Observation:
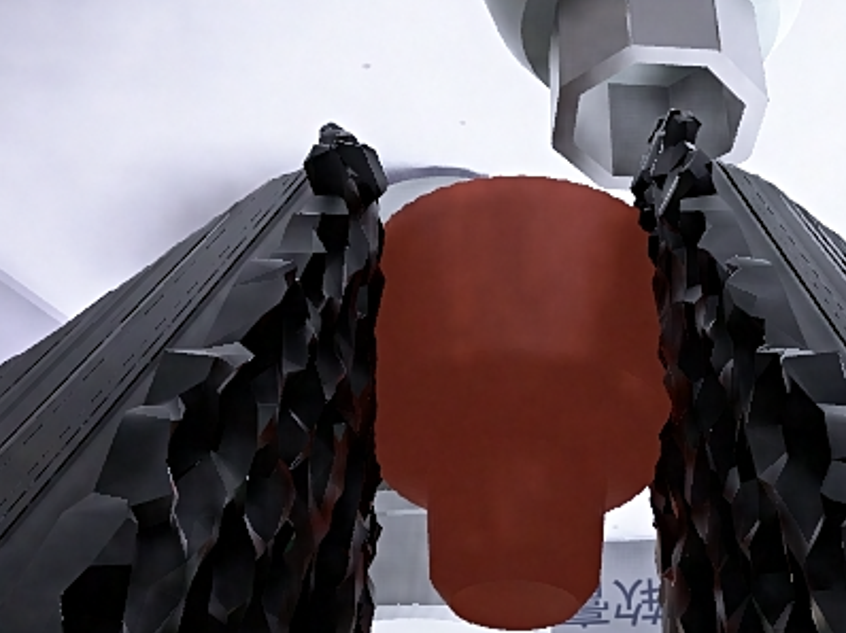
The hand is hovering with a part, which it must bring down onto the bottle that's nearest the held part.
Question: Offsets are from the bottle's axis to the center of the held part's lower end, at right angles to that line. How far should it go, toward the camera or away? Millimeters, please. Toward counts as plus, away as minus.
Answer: +1 mm

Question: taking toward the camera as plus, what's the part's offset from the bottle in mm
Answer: -1 mm

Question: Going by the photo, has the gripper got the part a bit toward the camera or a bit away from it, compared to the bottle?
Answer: A bit away from the camera, 1 mm.

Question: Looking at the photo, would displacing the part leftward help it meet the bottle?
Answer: No

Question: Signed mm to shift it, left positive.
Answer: -9 mm

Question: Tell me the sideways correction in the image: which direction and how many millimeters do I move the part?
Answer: Right, 9 mm
